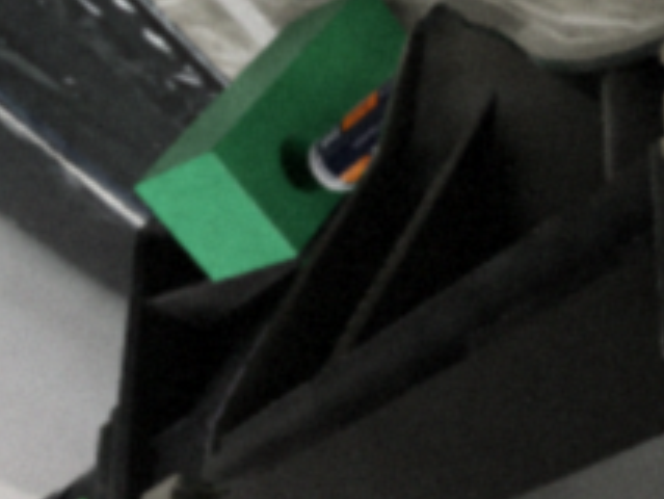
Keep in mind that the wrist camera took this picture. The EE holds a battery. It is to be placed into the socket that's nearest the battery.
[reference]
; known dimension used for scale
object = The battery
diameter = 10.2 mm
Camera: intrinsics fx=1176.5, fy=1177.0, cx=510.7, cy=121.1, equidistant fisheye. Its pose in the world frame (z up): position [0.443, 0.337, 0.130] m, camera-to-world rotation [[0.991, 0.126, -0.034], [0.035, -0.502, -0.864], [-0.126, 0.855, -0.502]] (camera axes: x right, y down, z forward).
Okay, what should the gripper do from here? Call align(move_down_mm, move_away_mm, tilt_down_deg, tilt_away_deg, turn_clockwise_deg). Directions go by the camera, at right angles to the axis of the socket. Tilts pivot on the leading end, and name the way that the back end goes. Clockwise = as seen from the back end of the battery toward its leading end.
align(-2.1, -3.4, 12, 3, 0)

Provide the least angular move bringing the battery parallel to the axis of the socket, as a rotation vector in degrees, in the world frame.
[5, -5, -10]

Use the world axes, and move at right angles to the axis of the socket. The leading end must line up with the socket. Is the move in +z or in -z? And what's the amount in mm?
+z, 0.7 mm

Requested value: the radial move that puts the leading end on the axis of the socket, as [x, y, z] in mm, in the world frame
[-2.8, 2.8, 0.7]

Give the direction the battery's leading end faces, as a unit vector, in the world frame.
[-0.57, -0.81, 0.12]

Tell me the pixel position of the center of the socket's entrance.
(305, 162)

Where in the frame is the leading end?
(333, 164)

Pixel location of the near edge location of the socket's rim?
(282, 170)

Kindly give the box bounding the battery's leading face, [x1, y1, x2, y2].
[307, 137, 358, 192]

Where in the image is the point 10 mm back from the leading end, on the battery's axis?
(364, 139)

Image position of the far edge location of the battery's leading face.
(354, 156)

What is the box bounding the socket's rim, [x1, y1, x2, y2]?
[279, 131, 330, 193]

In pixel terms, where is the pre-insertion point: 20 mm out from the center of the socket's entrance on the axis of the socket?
(382, 131)

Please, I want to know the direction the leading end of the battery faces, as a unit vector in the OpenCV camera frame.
[-0.61, 0.43, 0.66]

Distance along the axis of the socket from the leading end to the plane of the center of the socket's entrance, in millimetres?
2.6 mm

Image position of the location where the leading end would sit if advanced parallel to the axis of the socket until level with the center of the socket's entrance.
(323, 168)

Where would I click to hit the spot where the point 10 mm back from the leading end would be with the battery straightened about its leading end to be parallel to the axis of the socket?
(371, 150)

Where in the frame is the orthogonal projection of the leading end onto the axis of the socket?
(314, 158)
